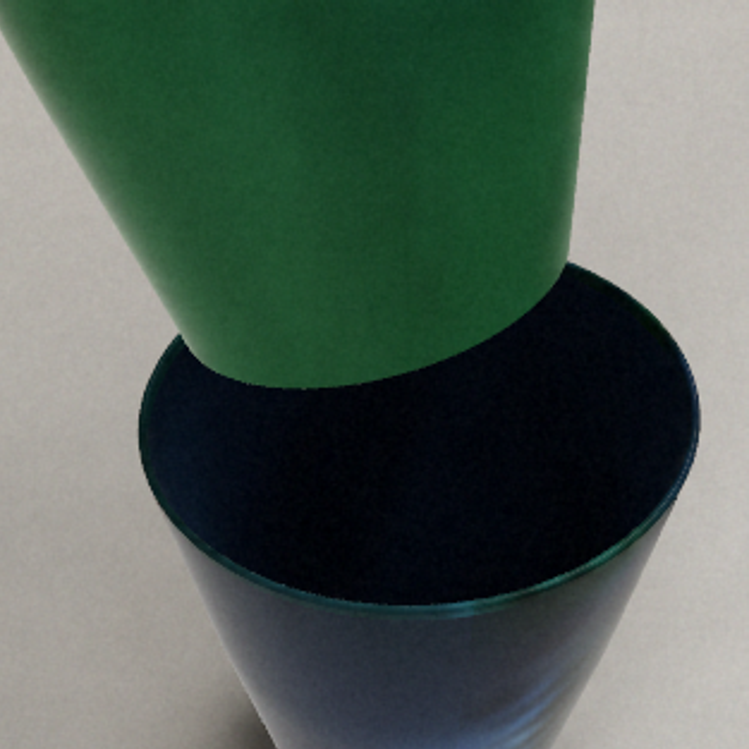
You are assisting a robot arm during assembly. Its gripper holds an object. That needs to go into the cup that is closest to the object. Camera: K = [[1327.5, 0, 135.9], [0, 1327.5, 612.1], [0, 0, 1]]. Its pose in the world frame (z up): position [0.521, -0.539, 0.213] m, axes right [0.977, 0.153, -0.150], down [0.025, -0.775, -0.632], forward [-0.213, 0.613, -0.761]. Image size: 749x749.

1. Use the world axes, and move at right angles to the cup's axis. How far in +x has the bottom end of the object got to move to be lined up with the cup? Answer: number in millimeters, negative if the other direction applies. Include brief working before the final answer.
Move right ≈ 5.4 mm, along [1.00, 0.04, 0.00]
Move away from the camera ≈ -1.4 mm, along [-0.04, 1.00, 0.00]
x: 5.4 × 1.0 + -1.4 × -0.04 = 5.5 mm
=> 5.5
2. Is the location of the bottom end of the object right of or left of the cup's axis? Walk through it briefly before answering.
Lower end at (368, 276), cup at (408, 399)
Gap along the axis ≈ 20.9 mm
Pushed straight in, it lands at (370, 394)
Its miss has a component of 37.7 px left
Scale that way ≈ 7.01 px/mm
Offset = 37.7 / 7.01 = 5.4 mm
=> left
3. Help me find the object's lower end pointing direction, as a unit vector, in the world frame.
[0.18, -0.13, -0.97]
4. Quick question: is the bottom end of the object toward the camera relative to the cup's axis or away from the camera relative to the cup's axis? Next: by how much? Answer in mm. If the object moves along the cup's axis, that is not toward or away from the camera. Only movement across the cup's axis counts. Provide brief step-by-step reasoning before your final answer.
Lower end at (368, 276), cup at (408, 399)
Gap along the axis ≈ 20.9 mm
Pushed straight in, it lands at (370, 394)
Its miss has a component of 6.6 px away from the camera
Scale that way ≈ 4.64 px/mm
Offset = 6.6 / 4.64 = 1.4 mm
=> away, 1.4 mm
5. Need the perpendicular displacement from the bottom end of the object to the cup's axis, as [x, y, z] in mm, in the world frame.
[5.4, -1.2, 0.0]
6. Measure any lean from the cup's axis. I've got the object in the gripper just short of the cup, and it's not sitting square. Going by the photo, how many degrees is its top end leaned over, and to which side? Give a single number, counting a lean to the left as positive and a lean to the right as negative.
10°
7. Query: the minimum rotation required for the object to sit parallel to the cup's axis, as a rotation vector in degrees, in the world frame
[8, 10, 0]
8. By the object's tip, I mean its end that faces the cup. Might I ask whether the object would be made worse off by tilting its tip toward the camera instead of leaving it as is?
Yes
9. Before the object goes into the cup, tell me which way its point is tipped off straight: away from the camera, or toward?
Toward
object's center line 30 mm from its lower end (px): (320, 55)
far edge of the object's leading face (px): (373, 188)
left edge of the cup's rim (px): (146, 409)
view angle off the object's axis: 62°
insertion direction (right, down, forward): [0.15, 0.63, 0.76]
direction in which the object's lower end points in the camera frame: [0.30, 0.72, 0.62]
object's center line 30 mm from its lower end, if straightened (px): (363, 64)
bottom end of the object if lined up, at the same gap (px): (409, 280)
